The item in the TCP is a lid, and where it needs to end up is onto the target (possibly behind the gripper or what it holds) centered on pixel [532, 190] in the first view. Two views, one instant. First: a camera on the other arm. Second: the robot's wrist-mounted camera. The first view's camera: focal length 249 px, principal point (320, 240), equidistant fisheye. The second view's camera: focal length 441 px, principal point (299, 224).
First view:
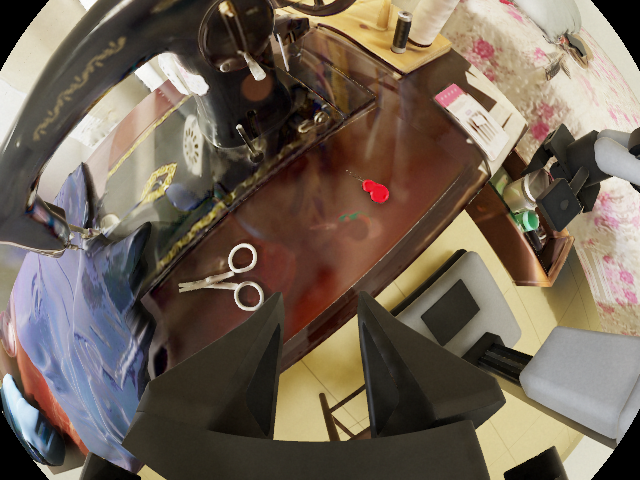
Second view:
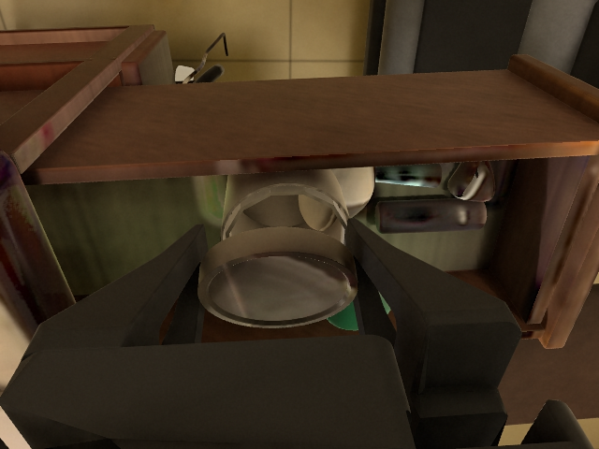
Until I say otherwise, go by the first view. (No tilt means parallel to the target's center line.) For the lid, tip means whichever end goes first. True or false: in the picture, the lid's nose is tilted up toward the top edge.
True

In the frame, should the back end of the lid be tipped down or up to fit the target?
up

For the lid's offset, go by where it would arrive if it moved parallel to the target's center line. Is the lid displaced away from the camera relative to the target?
No

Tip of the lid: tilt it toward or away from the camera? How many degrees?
Toward, 18°

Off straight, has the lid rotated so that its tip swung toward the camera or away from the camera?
Away from the camera
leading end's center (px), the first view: (537, 185)
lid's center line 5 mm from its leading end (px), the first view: (539, 185)
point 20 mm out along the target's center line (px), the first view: (541, 187)
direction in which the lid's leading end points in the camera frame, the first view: [0.26, -0.07, 0.96]
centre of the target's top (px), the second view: (287, 244)
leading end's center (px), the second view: (278, 272)
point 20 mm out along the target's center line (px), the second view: (290, 279)
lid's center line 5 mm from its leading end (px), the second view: (278, 284)
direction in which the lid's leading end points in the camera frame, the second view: [-0.06, -0.80, 0.60]
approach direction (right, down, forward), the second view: [-0.07, -0.56, 0.83]
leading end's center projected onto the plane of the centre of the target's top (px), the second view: (276, 244)
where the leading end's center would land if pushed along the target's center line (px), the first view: (531, 188)

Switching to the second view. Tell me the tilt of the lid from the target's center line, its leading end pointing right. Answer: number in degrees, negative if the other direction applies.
1
